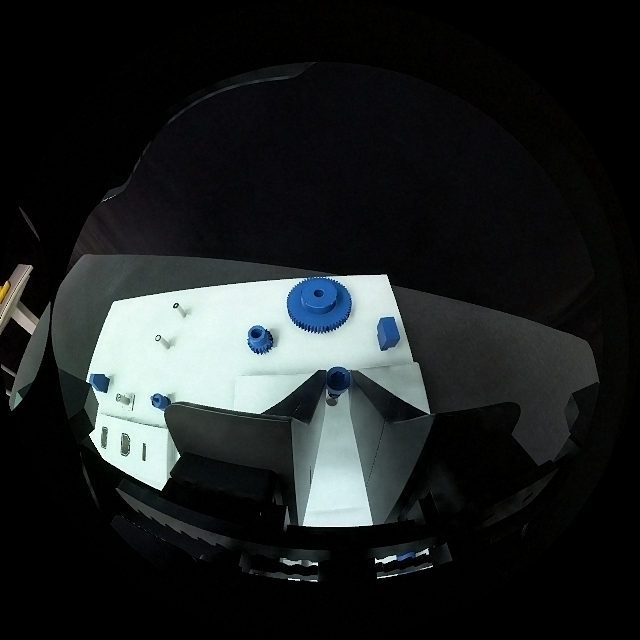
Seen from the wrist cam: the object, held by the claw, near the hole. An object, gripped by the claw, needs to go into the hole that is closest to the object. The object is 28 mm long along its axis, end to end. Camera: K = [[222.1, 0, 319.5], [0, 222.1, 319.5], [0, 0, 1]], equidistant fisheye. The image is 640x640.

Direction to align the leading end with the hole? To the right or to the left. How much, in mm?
0 mm

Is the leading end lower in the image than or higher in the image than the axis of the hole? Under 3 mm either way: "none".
none

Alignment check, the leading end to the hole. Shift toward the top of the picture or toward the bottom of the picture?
up

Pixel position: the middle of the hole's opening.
[332, 400]

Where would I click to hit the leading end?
[334, 392]

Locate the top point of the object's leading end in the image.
[334, 385]

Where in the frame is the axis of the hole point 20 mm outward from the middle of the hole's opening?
[333, 393]

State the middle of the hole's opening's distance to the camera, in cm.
16.7 cm

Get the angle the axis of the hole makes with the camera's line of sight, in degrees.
12.3 deg

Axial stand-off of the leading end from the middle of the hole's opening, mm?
Hard to tell when looking along the axis: probably 21 to 39 mm. A look from the side would settle it.

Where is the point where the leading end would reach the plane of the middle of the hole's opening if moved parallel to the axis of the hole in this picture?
[331, 402]

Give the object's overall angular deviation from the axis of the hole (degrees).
0.6 deg
